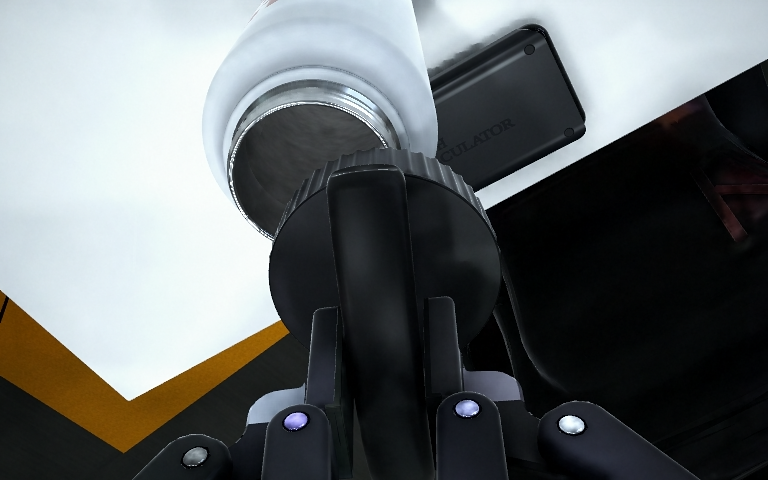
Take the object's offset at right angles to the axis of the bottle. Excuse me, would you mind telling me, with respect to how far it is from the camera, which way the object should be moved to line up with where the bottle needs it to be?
Nearer the camera

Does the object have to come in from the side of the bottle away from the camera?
Yes

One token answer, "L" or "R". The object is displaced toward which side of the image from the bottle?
R

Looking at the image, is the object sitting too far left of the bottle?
No

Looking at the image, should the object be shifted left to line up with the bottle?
Yes

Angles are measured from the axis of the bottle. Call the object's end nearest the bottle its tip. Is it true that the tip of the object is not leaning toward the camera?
Yes

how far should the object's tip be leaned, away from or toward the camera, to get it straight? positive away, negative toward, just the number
-4°
